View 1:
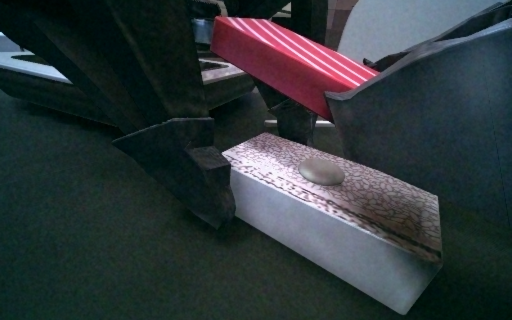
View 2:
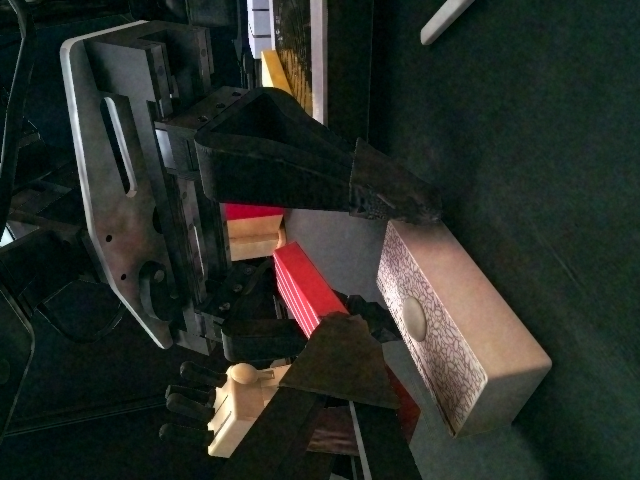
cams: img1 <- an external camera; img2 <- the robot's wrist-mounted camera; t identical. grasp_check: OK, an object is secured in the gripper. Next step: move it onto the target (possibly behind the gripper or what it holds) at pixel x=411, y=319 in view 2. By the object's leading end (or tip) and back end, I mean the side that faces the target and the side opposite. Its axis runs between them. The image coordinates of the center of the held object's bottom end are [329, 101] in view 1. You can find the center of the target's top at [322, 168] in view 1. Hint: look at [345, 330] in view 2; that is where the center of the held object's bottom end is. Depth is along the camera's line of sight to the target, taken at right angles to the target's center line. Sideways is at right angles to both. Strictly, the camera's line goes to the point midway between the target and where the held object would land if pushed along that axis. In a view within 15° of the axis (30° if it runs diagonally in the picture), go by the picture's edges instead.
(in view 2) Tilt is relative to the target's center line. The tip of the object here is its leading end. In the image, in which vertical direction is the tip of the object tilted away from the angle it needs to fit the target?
Up

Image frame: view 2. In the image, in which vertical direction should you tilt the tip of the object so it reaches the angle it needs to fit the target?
Down

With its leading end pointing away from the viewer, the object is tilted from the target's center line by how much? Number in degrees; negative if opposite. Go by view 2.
5

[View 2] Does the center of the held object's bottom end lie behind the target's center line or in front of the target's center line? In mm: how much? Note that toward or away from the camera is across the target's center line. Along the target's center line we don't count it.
3.4 mm behind
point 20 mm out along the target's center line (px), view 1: [337, 111]
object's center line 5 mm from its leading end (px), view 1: [338, 84]
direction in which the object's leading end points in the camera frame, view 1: [-0.26, 0.72, 0.64]
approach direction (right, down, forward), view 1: [-0.09, 0.87, 0.48]
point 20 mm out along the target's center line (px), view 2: [356, 329]
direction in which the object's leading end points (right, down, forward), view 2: [0.87, -0.34, 0.35]
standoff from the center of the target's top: 23.0 mm
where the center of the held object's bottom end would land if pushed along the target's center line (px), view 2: [407, 319]
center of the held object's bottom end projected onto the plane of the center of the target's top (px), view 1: [313, 168]
